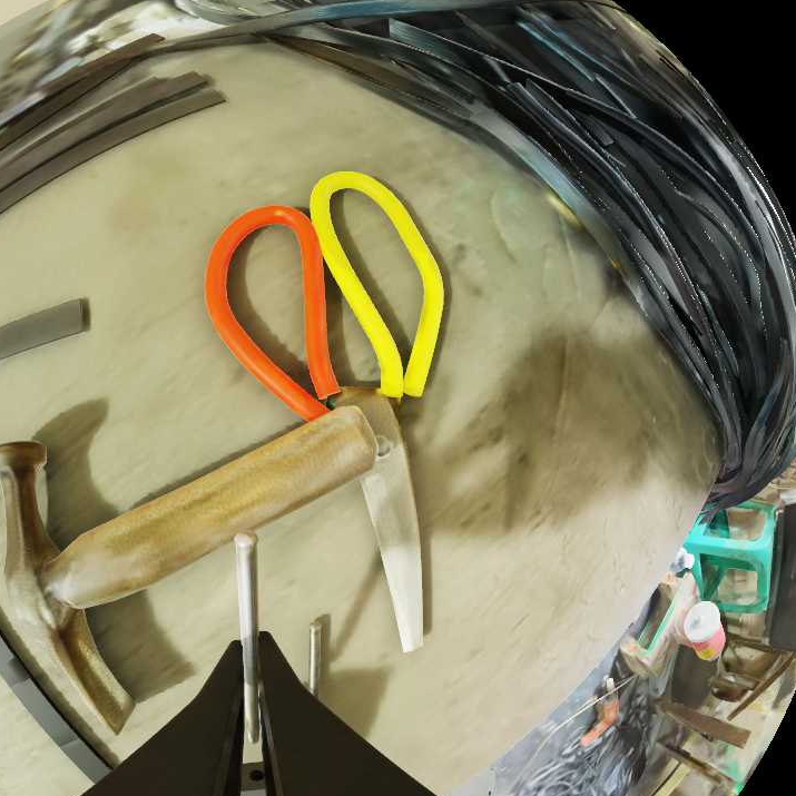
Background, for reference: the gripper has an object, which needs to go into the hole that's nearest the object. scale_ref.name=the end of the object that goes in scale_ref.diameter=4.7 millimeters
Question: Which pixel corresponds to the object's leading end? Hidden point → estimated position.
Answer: (254, 740)

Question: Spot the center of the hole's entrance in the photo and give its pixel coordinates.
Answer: (256, 775)

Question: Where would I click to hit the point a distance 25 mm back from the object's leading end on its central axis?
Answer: (252, 708)

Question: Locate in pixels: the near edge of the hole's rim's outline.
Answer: (256, 781)

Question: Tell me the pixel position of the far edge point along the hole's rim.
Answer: (256, 769)

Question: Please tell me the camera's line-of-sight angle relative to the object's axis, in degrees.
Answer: 26

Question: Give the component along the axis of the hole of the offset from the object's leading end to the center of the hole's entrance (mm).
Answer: 10.6

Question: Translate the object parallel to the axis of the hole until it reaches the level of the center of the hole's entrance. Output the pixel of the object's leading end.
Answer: (254, 757)

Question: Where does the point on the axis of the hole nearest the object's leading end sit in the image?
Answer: (256, 759)

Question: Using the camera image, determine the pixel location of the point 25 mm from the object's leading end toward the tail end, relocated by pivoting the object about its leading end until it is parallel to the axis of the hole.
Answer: (253, 693)

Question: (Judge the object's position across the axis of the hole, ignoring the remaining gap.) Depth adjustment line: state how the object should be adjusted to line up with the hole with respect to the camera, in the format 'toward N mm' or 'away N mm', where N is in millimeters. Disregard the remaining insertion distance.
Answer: toward 9.6 mm

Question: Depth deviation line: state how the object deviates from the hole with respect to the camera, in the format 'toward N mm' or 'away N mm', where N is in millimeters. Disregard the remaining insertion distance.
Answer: away 9.6 mm

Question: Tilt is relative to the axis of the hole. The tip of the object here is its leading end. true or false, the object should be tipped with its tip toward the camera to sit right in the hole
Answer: true

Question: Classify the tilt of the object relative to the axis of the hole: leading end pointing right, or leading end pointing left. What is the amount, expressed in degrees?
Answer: 0 degrees
